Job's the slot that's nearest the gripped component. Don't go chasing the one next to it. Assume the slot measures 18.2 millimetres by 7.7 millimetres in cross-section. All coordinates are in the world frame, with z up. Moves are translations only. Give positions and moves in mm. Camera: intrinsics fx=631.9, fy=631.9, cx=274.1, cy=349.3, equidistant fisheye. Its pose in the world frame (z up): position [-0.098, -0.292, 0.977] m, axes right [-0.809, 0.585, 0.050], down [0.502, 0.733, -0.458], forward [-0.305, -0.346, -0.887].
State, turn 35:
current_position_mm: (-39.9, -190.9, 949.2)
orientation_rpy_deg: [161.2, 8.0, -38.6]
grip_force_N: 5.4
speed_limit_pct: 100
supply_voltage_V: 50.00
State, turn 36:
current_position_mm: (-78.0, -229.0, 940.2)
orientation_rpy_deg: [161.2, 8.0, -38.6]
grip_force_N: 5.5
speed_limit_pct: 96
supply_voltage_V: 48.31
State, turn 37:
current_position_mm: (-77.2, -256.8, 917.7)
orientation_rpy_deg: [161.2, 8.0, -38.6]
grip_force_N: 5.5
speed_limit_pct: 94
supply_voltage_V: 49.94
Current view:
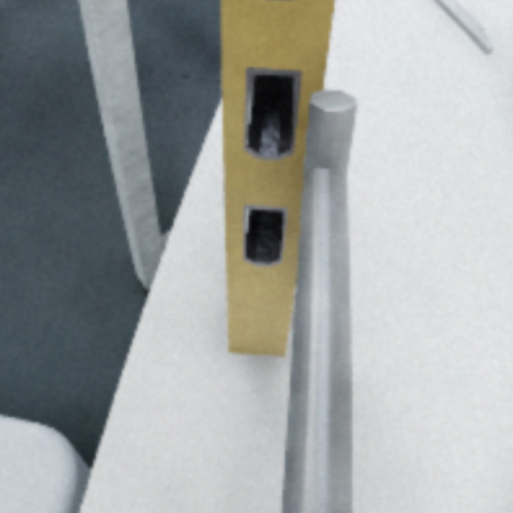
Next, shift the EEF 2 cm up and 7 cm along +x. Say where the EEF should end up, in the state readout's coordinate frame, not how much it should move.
(-7.2, -256.8, 937.7)
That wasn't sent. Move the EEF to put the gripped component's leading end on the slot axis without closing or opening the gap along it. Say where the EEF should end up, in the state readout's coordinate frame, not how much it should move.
(-69.8, -262.6, 916.6)
